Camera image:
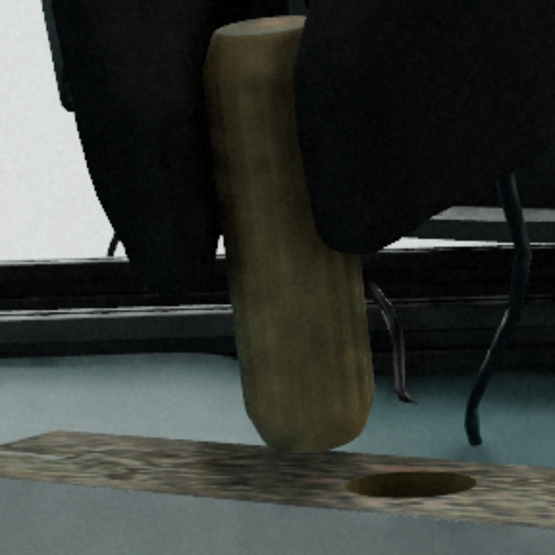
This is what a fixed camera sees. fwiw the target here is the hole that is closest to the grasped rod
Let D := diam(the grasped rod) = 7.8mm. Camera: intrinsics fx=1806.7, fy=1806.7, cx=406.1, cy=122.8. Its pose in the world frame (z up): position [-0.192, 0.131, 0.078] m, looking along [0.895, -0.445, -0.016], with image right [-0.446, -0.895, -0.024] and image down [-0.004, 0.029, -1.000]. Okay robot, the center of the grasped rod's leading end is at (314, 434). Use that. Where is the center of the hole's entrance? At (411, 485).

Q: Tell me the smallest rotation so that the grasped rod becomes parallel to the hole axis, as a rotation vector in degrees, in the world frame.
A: [9, 8, 0]
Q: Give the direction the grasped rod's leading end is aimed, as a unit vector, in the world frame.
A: [0.14, -0.15, -0.98]
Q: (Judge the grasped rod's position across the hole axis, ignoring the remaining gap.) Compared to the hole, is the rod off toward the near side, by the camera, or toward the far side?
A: Toward the near side, 2.7 mm.
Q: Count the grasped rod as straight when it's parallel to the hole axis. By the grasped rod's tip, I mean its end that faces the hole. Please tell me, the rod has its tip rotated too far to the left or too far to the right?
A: Too far to the right.
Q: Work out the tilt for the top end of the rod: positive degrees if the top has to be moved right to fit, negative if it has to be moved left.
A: +5°
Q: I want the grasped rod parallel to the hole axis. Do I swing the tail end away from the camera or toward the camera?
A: away
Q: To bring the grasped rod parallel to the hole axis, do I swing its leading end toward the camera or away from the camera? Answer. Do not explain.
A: toward
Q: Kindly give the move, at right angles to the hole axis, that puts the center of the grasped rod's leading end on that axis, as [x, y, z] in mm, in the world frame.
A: [0.1, -6.4, 0.0]
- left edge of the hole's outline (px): (344, 487)
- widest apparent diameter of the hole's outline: 132 px
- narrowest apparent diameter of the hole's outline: 28 px
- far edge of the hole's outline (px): (409, 471)
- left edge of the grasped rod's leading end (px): (253, 441)
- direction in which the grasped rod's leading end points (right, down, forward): [0.10, 0.97, 0.21]
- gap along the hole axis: 3.8 mm
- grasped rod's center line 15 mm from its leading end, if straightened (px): (307, 182)
